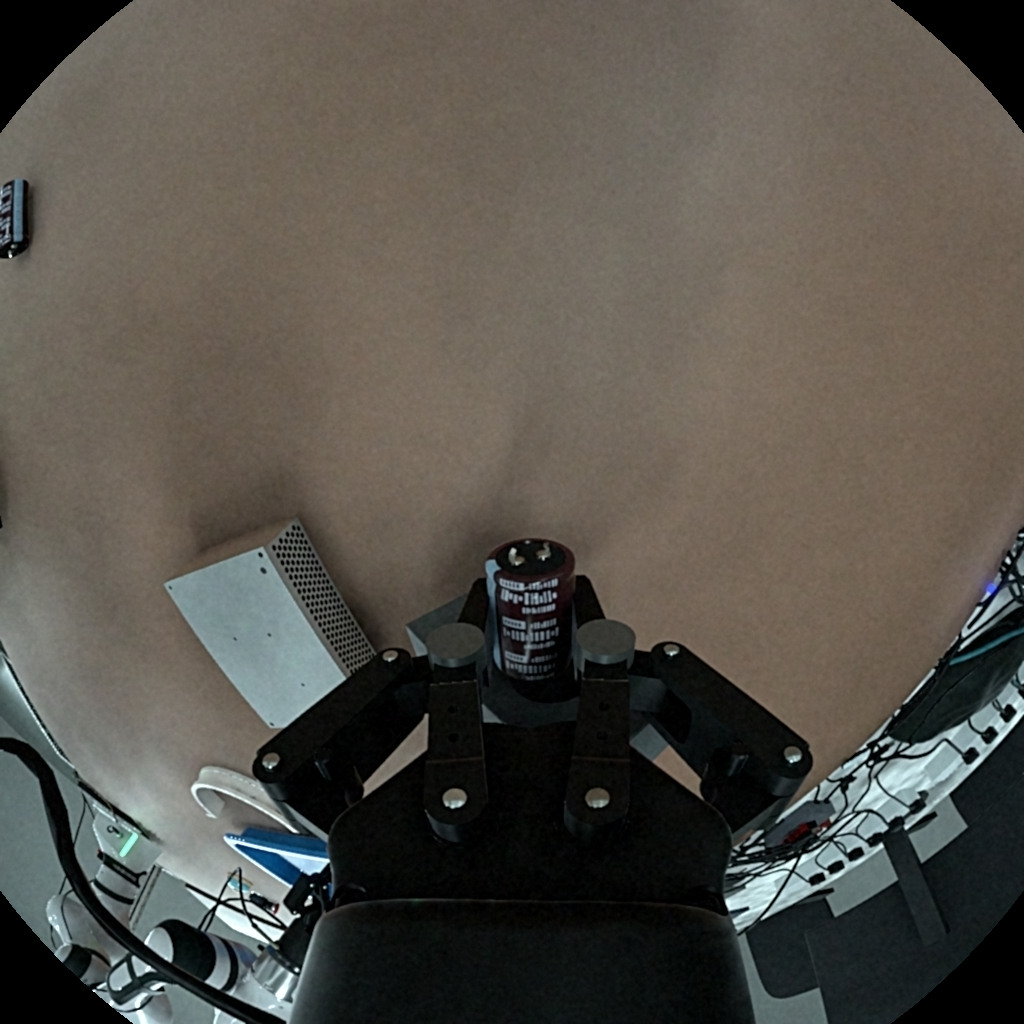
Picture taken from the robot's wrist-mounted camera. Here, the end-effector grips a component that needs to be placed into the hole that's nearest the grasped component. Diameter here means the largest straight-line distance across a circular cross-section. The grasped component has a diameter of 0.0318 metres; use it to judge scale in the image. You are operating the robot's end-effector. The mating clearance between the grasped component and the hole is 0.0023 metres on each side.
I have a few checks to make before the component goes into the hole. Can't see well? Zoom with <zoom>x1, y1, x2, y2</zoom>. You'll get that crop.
<zoom>410, 470, 680, 740</zoom>
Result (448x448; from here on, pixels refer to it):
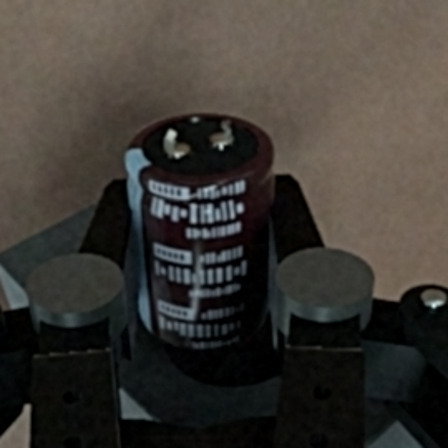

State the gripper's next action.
Tilt the component's tail end 6° to the left, pivoting on its leading end. Shift the component 7.2 mm to the right and 5.3 mm toward the viewer. Then push it straight in.

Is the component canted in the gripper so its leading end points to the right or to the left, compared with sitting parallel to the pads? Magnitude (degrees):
0°
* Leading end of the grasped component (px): (204, 307)
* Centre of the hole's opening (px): (238, 330)
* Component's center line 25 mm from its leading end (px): (202, 225)
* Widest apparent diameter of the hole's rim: 150 px
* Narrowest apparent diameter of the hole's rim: 103 px
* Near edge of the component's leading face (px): (211, 352)
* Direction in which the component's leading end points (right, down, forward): [0.05, 0.92, 0.40]
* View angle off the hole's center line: 45°
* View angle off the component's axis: 48°
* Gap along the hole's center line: 4.8 mm
